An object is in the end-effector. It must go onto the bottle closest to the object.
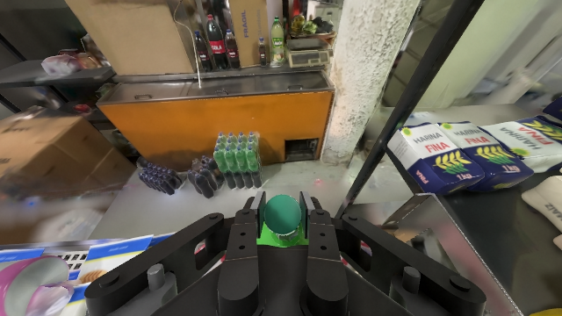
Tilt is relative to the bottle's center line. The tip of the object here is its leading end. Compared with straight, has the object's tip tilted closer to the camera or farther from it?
Farther from the camera.
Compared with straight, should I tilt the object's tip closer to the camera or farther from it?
Closer to the camera.
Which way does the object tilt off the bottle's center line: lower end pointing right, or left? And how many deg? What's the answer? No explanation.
left, 1 degree
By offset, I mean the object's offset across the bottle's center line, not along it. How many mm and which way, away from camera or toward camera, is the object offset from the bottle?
2.3 mm toward the camera.
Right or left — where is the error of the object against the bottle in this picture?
Left
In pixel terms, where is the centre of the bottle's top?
(286, 223)
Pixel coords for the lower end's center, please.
(282, 215)
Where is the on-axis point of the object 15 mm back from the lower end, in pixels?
(282, 213)
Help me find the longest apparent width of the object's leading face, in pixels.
38 px
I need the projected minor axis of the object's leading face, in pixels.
36 px
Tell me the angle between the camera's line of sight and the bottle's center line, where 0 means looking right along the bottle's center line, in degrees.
22 degrees
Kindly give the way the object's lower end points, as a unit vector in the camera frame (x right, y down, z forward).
[0.01, 0.43, 0.91]
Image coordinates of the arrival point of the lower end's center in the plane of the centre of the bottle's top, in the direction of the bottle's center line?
(282, 225)
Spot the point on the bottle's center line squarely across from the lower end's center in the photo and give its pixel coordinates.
(286, 213)
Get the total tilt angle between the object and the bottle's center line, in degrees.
17 degrees
